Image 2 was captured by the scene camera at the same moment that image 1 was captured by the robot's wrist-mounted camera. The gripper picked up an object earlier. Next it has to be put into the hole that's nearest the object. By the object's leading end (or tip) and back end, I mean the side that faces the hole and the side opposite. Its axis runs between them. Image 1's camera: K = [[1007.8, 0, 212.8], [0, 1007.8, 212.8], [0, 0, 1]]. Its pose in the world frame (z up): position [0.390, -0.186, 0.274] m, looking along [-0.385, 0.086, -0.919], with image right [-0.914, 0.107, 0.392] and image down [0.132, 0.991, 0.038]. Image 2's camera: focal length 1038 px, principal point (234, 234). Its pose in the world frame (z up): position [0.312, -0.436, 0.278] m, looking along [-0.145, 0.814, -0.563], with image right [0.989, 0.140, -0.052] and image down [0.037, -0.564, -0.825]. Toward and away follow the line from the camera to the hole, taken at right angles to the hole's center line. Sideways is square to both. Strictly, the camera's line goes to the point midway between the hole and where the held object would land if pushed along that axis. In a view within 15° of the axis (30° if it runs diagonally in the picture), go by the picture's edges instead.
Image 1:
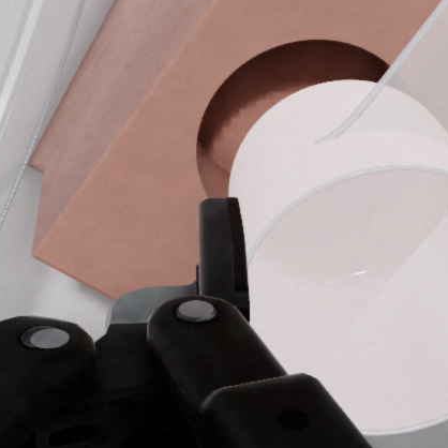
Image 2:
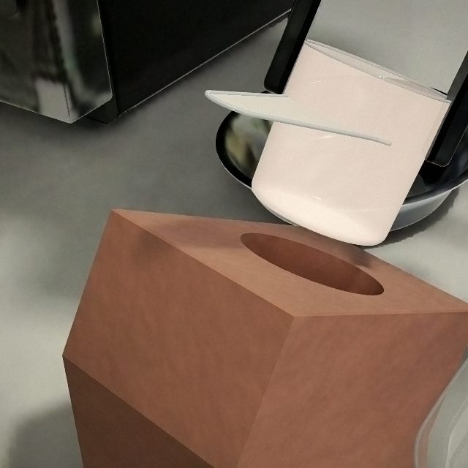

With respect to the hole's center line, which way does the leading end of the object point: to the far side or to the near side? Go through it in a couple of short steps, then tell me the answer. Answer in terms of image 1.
Leading end at (340, 183)
30 mm back along its center line: (367, 254)
If it were straight, that would be at (373, 261)
The difference has a component of 8.3 px to the near side
At about 4.95 px/mm, that's 8.3 / 4.95 = 1.7 mm
Its back end leans asin(1.7 / 30) = 3° that way, so its leading end points to the far side
Final answer: far side
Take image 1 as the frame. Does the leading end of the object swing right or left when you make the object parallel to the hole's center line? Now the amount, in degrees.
left, 1°
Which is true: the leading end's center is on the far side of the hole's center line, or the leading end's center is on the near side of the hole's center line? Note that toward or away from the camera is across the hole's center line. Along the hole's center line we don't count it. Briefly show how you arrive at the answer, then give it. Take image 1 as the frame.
Image 1: leading end at (340, 183), hole at (309, 148)
Image 2: leading end at (315, 217), hole at (312, 262)
Let g be the gap along the axis, d the offset away from image 1's camera, and s the offset to the right in image 1
s ≈ 3.0 mm
In image 1 it looks 8.6 mm out along the axis: 0.44 g + 0.9 d - 0.01 s = 8.6
In image 2 it looks 13.4 mm out along the axis: 0.98 g + 0.18 d - 0.09 s = 13.4
Solving: g = 13.4 mm, d = 3.0 mm
Final answer: far side
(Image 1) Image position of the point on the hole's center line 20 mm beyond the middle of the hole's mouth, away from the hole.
(326, 192)
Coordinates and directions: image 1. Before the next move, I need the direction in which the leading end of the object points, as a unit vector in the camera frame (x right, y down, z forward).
[-0.04, -0.43, 0.90]
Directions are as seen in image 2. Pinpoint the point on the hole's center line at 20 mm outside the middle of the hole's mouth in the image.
(335, 202)
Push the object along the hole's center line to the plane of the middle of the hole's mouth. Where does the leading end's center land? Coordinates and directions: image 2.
(299, 257)
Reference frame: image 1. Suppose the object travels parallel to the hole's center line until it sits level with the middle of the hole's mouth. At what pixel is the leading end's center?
(327, 154)
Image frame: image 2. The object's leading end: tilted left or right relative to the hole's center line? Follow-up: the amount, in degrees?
left, 2°
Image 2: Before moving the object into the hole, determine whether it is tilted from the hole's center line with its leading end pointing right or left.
left
